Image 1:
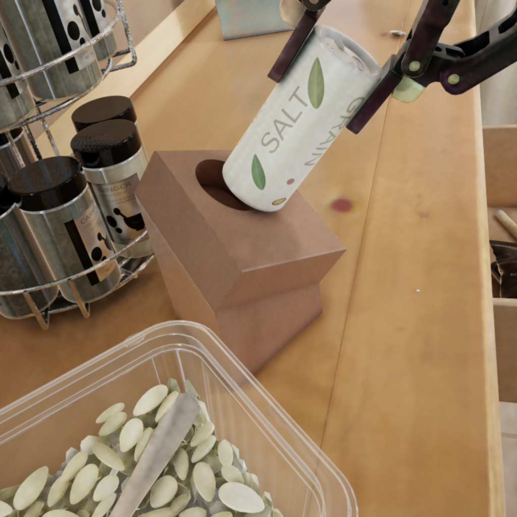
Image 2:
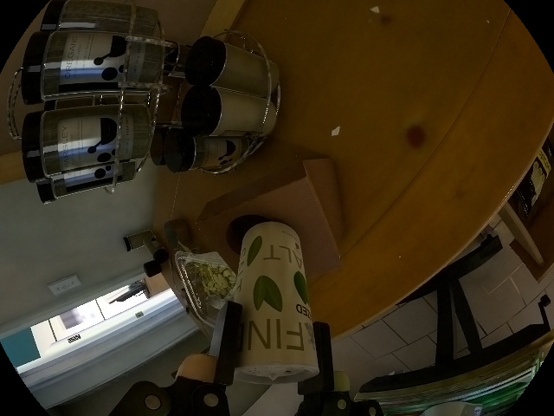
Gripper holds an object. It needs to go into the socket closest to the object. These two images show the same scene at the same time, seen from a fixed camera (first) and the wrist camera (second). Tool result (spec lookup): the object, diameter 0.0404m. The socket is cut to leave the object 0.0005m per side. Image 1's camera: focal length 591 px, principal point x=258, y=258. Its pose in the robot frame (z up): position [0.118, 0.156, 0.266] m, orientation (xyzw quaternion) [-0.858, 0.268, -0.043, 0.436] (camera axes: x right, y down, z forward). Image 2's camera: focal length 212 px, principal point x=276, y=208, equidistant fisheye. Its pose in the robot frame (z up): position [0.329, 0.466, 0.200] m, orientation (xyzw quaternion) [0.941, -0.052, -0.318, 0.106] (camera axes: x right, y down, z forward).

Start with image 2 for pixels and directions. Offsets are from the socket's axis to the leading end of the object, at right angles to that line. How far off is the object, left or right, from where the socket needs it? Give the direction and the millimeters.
12.8 mm right
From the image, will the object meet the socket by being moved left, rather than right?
Yes
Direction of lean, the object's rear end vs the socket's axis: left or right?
Right
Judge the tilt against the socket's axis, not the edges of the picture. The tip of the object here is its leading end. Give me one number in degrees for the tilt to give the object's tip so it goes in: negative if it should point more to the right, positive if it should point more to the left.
-2.8°
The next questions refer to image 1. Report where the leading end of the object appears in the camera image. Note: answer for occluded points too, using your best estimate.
x=252, y=187
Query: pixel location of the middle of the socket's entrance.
x=229, y=184
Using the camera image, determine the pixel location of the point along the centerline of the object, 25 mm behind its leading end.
x=275, y=154
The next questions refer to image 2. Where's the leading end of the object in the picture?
x=271, y=243
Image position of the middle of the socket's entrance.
x=253, y=238
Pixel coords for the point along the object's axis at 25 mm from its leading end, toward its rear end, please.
x=271, y=269
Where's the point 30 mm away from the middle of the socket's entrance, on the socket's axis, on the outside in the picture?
x=248, y=269
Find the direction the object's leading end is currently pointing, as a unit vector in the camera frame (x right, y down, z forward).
[-0.03, -0.52, 0.85]
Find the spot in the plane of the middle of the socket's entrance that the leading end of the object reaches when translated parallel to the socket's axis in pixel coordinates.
x=271, y=240
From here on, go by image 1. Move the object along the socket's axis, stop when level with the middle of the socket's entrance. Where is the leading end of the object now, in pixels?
x=249, y=191
